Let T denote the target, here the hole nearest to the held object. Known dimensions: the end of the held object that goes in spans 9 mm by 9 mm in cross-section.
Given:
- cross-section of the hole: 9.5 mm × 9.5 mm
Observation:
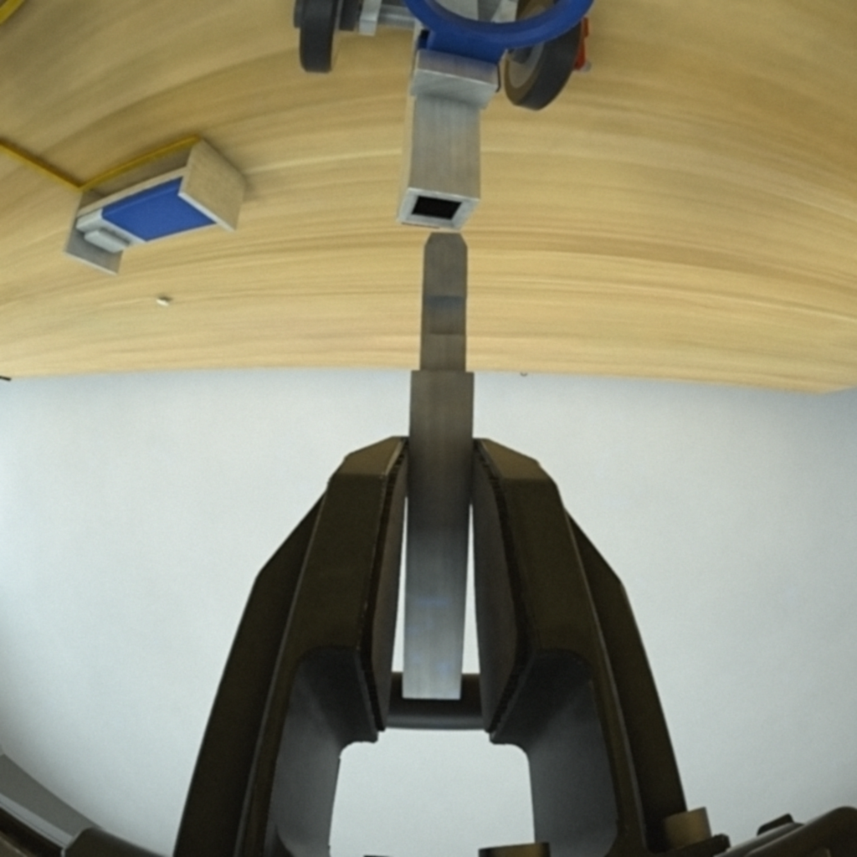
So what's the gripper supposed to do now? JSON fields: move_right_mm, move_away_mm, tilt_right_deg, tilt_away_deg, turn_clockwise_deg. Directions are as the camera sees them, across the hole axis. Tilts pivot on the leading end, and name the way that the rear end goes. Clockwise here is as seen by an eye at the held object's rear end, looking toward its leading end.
{"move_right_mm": -2.2, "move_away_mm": -3.1, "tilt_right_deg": -1, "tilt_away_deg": 0, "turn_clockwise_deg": 13}

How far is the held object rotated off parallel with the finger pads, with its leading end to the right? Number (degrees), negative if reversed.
0
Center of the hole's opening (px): [436, 211]
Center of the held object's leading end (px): [445, 238]
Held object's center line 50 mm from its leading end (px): [439, 473]
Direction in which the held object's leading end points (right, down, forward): [0.03, -1.00, 0.03]
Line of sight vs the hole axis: 60°
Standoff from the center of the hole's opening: 5.0 mm
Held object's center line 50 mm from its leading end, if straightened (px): [435, 473]
